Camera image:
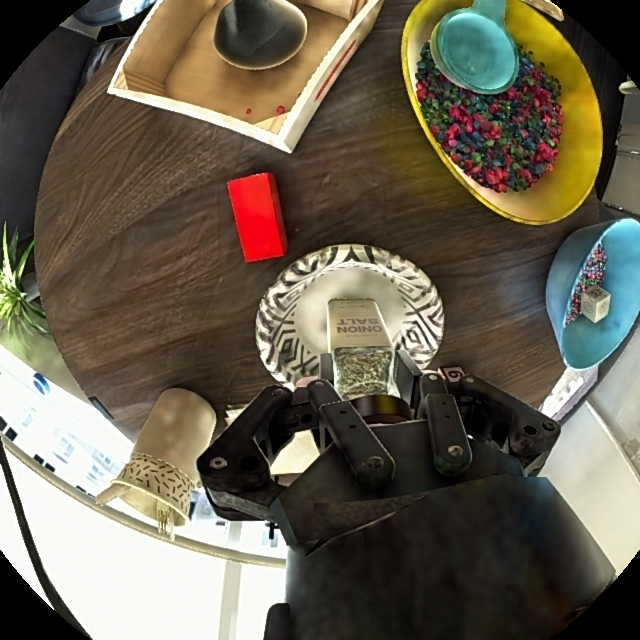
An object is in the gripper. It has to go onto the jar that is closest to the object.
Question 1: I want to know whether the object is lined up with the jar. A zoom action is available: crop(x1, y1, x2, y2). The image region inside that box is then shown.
crop(300, 340, 450, 490)
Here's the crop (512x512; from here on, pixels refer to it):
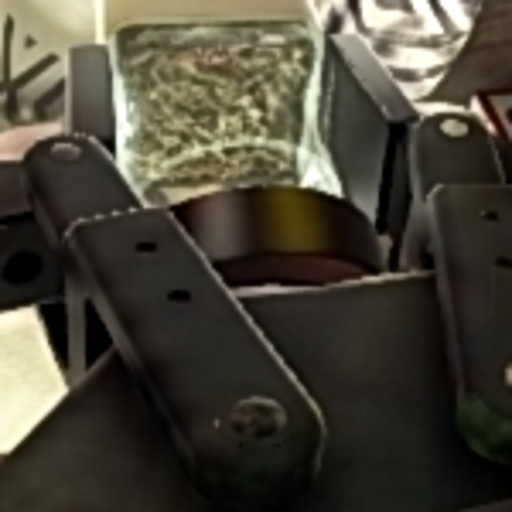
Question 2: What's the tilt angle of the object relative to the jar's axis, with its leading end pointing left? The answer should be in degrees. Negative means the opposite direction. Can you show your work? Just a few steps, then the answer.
Leading end at (242, 273)
10 mm back along its center line: (250, 326)
If it were straight, that would be at (251, 323)
The difference has a component of 2.0 px left
At about 6.68 px/mm, that's 2.0 / 6.68 = 0.3 mm
Its tail end leans asin(0.3 / 10) = 2° that way, so its leading end points right
Final answer: -2
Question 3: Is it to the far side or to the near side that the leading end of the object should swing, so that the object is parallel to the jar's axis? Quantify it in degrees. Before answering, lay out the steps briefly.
If it were straight, the object would be seen about 52° from end-on
It's seen about 56° from end-on
Its tail end leans 56 - 52 = 4° to the far side, so its leading end points to the near side
Final answer: far side, 4 degrees
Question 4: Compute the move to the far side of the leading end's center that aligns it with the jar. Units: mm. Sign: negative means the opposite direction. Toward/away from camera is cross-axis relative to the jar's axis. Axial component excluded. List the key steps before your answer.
Leading end at (242, 273), jar at (232, 220)
Gap along the axis ≈ 14.3 mm
Pushed straight on, it lands at (230, 208)
Its miss has a component of 12.0 px to the near side
Scale that way ≈ 3.89 px/mm
Offset = 12.0 / 3.89 = 3.1 mm
Final answer: 3.1
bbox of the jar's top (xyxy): [119, 139, 343, 288]
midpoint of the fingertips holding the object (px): (211, 84)
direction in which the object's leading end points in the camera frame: [0.01, -0.56, 0.83]
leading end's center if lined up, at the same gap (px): (243, 284)
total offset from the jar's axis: 3.1 mm
